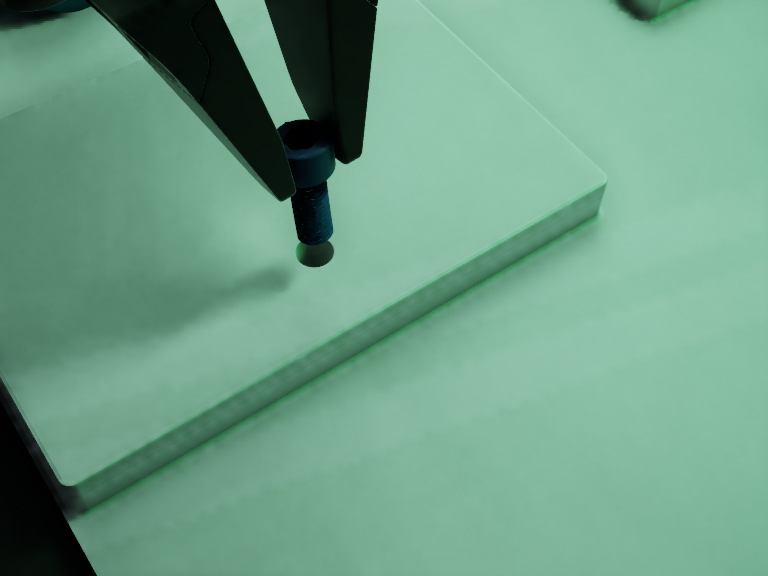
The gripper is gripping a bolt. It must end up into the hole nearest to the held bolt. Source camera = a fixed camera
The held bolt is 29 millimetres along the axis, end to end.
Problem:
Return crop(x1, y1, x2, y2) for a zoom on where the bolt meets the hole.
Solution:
crop(210, 120, 450, 360)
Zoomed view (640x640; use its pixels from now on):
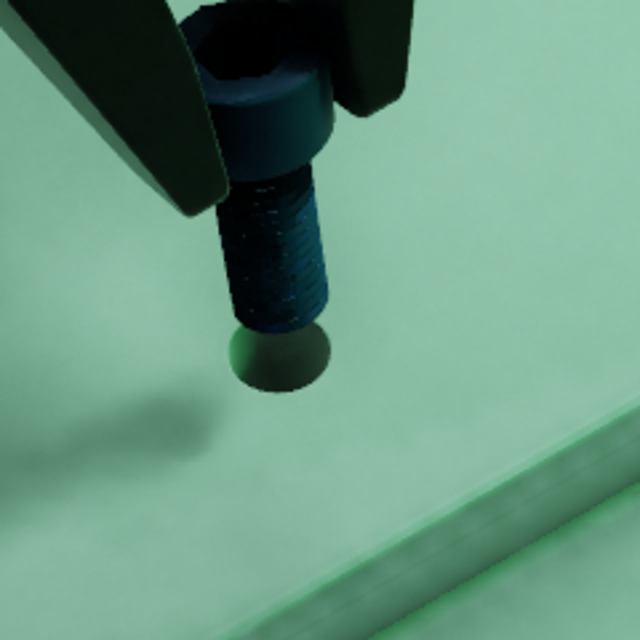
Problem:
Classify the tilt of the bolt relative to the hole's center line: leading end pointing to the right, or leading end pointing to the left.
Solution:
right
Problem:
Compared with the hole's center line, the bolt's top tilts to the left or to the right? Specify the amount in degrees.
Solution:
left, 4.1 deg
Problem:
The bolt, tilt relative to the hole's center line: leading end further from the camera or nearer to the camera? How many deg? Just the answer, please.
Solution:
nearer, 5.8 deg
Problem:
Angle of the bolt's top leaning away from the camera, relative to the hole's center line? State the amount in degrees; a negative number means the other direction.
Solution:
5.8
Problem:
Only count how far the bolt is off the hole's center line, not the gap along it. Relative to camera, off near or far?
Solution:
Near
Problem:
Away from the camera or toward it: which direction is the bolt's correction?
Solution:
Away from the camera.
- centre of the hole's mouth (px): (278, 351)
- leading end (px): (281, 303)
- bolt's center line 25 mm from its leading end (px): (246, 80)
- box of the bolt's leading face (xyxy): [232, 268, 330, 338]
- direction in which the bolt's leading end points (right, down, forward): [0.06, 0.65, 0.76]
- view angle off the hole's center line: 37.5 deg
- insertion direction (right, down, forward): [-0.02, 0.58, 0.82]
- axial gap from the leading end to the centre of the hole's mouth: 12 mm
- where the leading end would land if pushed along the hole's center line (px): (286, 388)
